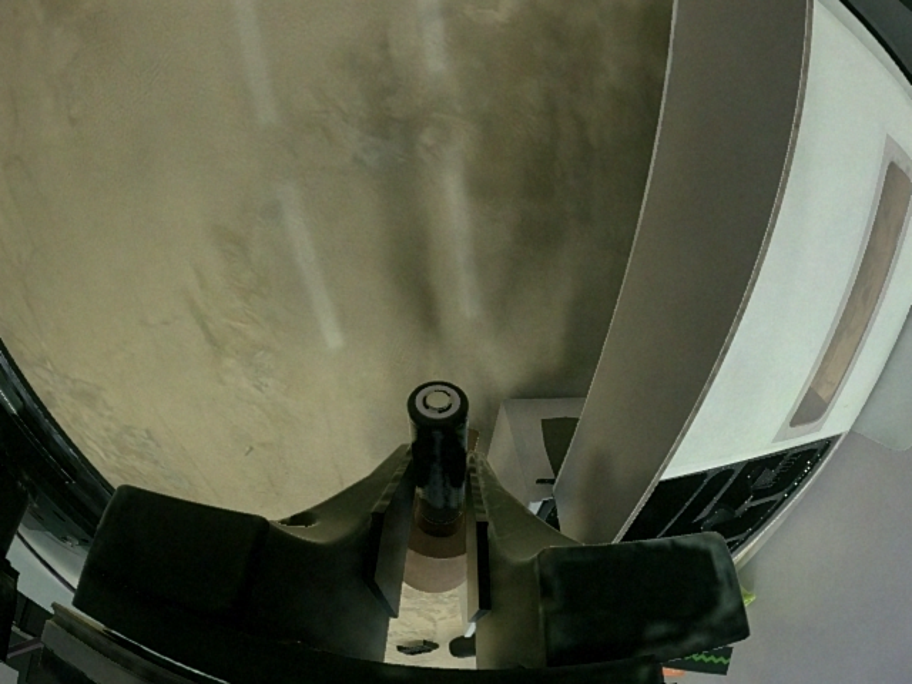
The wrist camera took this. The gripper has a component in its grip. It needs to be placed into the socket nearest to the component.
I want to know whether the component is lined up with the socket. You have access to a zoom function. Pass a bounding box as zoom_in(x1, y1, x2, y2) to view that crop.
zoom_in(370, 370, 600, 600)
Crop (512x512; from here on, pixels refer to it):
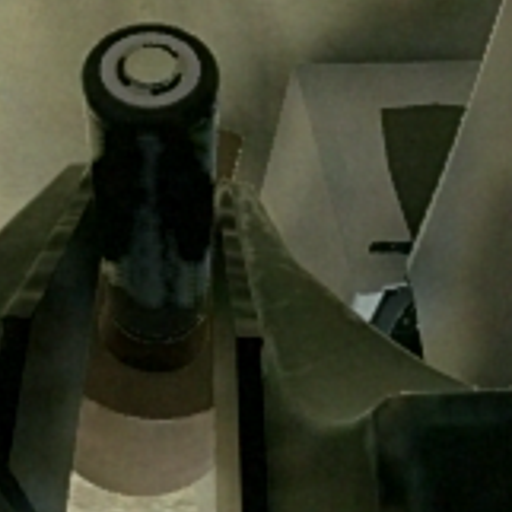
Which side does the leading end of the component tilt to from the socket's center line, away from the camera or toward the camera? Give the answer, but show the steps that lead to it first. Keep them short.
Leading end at [157, 302]
50 mm back along its center line: [153, 139]
If it were straight, that would be at [188, 117]
The difference has a component of 25.5 px toward the camera
At about 4.88 px/mm, that's 25.5 / 4.88 = 5.2 mm
Its tail end leans asin(5.2 / 50) = 6° that way, so its leading end points away from the camera
So: away
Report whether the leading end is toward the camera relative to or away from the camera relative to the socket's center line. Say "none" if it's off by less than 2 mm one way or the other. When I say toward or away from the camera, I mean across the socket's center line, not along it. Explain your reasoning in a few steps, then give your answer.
Leading end at [157, 302], socket at [154, 324]
Gap along the axis ≈ 8.7 mm
Pushed straight in, it lands at [153, 326]
Its miss has a component of 1.5 px toward the camera
Scale that way ≈ 4.26 px/mm
Offset = 1.5 / 4.26 = 0.4 mm
So: none
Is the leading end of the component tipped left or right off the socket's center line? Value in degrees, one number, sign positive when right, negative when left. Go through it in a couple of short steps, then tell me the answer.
Leading end at [157, 302]
50 mm back along its center line: [153, 139]
If it were straight, that would be at [188, 117]
The difference has a component of 30.3 px left
At about 6.89 px/mm, that's 30.3 / 6.89 = 4.4 mm
Its tail end leans asin(4.4 / 50) = 5° that way, so its leading end points right
So: 5
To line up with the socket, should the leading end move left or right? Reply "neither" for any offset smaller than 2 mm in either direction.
neither
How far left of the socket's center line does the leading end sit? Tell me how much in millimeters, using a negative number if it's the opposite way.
0.2
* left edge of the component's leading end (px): [108, 295]
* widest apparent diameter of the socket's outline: 111 px
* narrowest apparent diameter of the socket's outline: 92 px
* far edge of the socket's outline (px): [162, 280]
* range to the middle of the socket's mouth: 18.1 cm
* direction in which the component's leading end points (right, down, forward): [-0.02, 0.78, 0.63]
